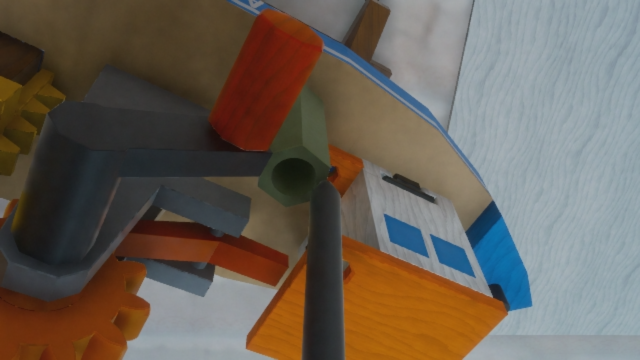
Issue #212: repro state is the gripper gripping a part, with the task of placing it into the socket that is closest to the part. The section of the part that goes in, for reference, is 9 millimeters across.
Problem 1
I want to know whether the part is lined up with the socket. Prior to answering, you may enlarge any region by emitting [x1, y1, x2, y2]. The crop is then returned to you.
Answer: [240, 120, 430, 310]
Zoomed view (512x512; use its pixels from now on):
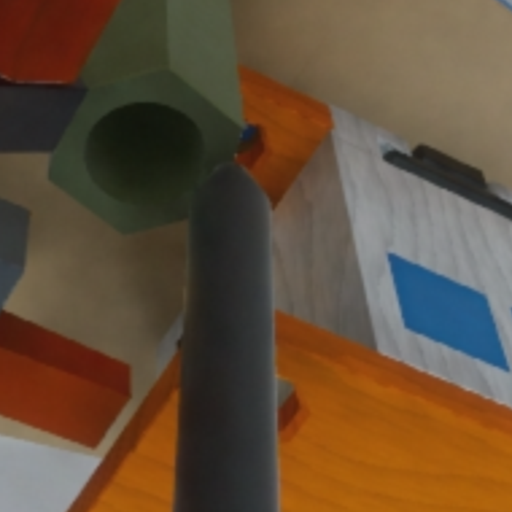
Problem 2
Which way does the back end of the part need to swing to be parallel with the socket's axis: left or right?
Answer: Right
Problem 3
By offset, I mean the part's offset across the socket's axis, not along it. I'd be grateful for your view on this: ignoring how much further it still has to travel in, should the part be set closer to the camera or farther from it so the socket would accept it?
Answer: closer
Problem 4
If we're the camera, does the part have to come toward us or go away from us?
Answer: toward us
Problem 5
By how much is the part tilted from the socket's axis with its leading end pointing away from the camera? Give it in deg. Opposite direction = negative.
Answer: 1
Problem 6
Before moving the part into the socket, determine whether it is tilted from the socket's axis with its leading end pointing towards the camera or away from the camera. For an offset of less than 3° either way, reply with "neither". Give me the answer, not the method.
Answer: neither
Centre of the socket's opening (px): [145, 154]
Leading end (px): [230, 176]
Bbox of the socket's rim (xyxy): [84, 102, 206, 205]
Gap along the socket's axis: 1.7 mm
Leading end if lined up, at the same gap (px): [145, 163]
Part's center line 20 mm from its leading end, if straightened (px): [241, 283]
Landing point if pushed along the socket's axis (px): [229, 168]
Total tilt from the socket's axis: 4°
